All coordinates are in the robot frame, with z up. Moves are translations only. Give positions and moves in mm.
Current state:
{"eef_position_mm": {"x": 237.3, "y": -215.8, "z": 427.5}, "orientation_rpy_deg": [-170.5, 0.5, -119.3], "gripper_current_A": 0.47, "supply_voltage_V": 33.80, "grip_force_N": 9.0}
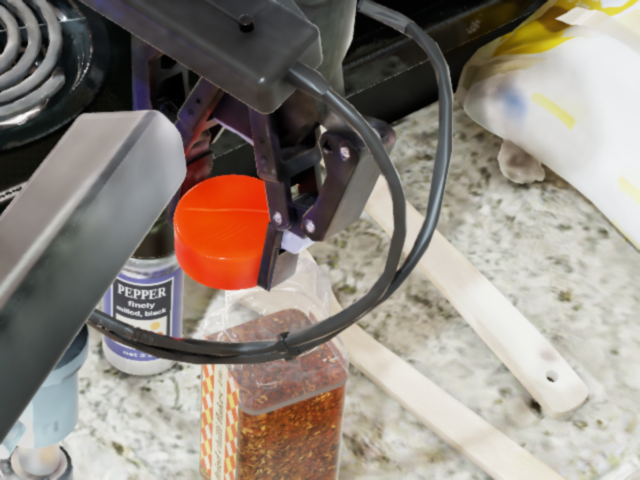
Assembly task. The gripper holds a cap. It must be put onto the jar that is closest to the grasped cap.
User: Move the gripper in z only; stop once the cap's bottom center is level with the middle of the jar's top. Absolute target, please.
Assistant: {"x": 237.3, "y": -215.8, "z": 421.6}
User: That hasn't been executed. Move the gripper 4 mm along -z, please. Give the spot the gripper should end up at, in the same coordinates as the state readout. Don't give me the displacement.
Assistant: {"x": 237.3, "y": -215.8, "z": 423.5}
